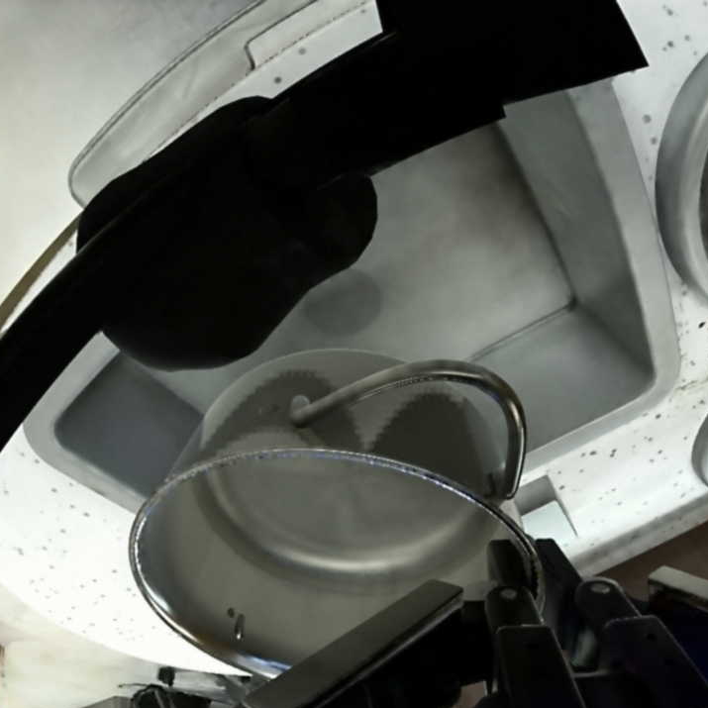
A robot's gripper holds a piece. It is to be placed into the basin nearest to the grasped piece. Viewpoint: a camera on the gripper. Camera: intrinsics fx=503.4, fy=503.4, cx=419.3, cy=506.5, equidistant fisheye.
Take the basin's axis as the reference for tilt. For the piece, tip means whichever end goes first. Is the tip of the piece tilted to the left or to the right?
The tip is tilted to the right.
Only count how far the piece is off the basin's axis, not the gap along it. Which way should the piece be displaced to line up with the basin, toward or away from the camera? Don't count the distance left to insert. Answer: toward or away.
toward
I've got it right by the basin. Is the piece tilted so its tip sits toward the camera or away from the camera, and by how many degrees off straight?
Tip away from the camera, 8°
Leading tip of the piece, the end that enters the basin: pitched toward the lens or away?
Away
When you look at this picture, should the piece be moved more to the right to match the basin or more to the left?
right
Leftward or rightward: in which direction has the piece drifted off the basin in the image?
Leftward
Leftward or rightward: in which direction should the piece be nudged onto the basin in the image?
Rightward
